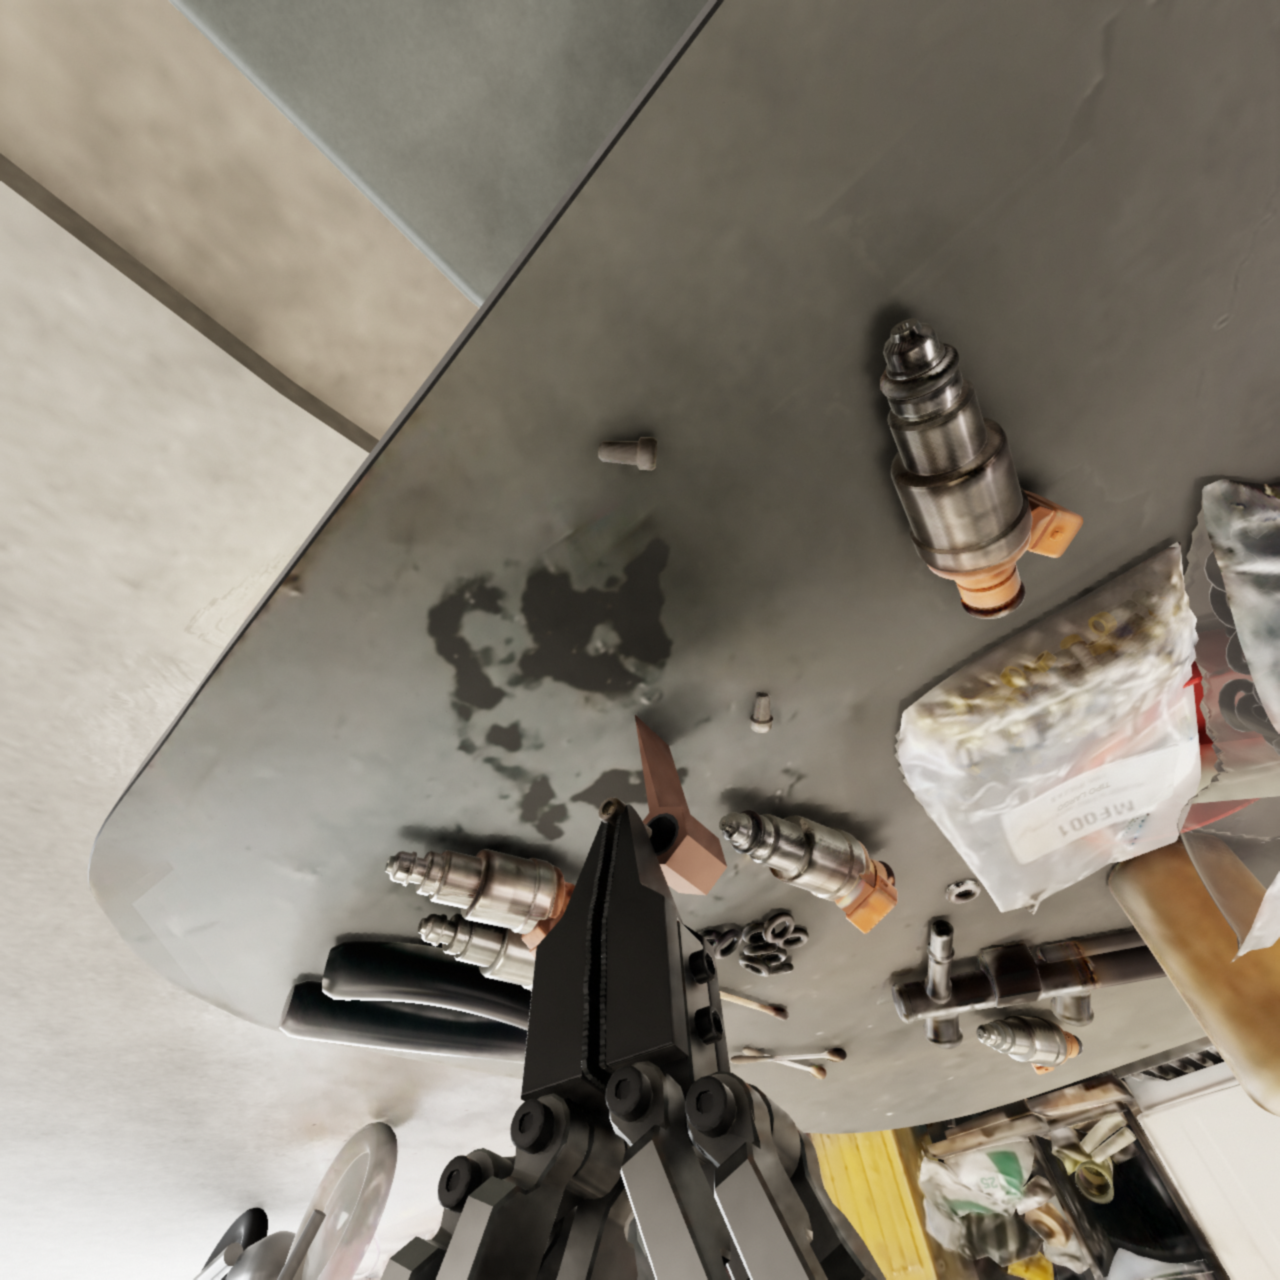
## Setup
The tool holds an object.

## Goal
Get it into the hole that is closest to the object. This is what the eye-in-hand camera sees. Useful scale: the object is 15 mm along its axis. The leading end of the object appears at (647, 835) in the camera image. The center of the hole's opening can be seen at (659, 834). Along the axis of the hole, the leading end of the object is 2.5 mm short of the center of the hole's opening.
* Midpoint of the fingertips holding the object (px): (623, 803)
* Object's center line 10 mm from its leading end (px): (621, 817)
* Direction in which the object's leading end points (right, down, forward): [0.62, 0.58, 0.53]
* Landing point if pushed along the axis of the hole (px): (653, 839)
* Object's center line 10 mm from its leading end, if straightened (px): (623, 816)
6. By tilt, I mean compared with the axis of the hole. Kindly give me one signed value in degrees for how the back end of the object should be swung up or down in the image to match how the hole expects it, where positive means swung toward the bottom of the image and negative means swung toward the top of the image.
-2.2°
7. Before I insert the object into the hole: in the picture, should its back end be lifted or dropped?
Lifted
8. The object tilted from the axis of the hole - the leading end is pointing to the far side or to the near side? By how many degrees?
Near side, 2.3°
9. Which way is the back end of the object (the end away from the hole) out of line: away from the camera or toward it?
Away from the camera
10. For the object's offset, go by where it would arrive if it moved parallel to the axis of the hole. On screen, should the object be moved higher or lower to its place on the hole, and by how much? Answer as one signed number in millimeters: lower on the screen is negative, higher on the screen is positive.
+1.9 mm
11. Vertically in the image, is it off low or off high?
Low
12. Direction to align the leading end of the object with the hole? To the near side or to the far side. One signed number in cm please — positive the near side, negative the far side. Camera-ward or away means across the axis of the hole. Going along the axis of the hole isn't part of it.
+0.06
